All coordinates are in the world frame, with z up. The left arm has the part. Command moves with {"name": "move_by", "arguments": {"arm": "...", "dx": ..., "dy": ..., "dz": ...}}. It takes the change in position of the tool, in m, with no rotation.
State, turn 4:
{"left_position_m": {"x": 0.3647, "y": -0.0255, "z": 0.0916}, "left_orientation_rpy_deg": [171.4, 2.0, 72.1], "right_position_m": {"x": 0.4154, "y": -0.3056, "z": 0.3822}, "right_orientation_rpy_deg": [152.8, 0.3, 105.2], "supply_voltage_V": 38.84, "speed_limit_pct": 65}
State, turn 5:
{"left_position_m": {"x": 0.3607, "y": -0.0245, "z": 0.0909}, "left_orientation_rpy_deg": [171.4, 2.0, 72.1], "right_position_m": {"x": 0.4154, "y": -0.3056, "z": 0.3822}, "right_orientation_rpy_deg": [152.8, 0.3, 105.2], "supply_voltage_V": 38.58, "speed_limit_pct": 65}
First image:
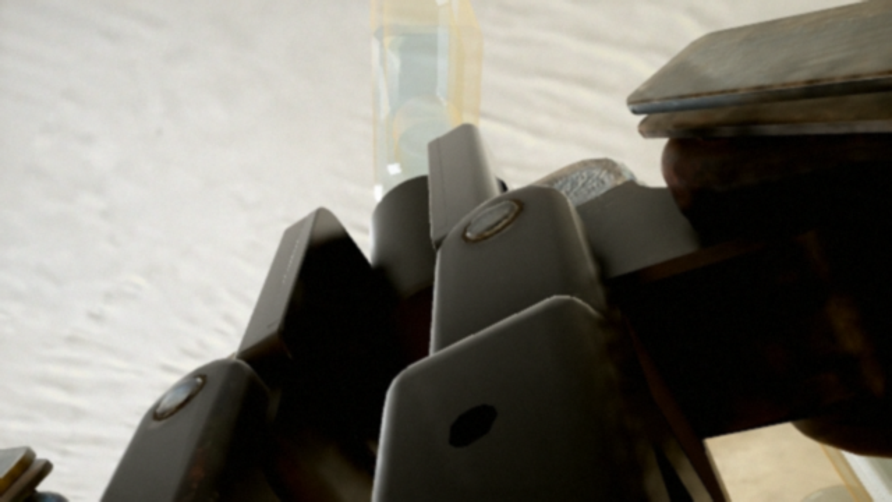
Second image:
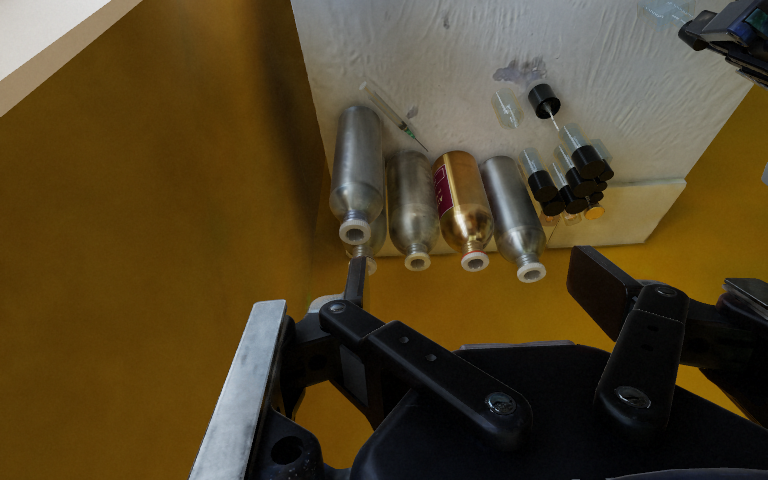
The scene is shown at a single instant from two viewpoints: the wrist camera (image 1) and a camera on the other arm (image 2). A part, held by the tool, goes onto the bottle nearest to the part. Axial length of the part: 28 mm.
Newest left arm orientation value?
[171.4, 2.0, 72.1]
